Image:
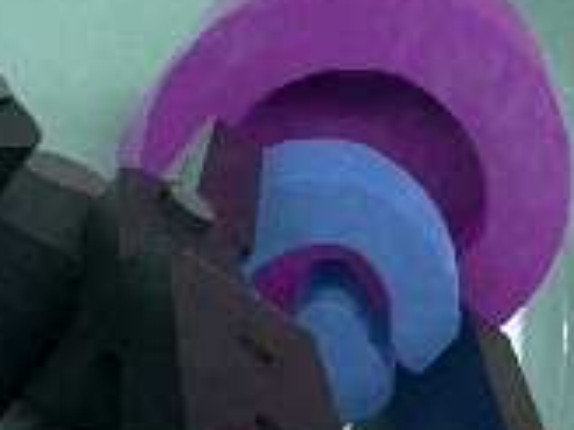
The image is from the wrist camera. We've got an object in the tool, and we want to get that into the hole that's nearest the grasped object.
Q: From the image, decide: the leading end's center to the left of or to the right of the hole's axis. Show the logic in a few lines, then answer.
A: Leading end at (322,258), hole at (356,189)
Gap along the axis ≈ 10.4 mm
Pushed straight in, it lands at (327,223)
Its miss has a component of 25.1 px to the left
Scale that way ≈ 7.98 px/mm
Offset = 25.1 / 7.98 = 3.1 mm
Answer: Left
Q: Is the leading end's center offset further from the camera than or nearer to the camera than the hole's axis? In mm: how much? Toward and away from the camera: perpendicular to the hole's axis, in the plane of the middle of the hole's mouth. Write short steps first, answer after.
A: Leading end at (322,258), hole at (356,189)
Gap along the axis ≈ 10.4 mm
Pushed straight in, it lands at (327,223)
Its miss has a component of 37.1 px further from the camera
Scale that way ≈ 7.34 px/mm
Offset = 37.1 / 7.34 = 5.1 mm
Answer: Further, 5.1 mm
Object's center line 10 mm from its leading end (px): (317,295)
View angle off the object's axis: 25°
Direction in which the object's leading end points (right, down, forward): [-0.01, -0.34, 0.94]
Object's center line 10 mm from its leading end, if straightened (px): (316,296)
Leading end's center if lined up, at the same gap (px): (353,222)
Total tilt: 0°
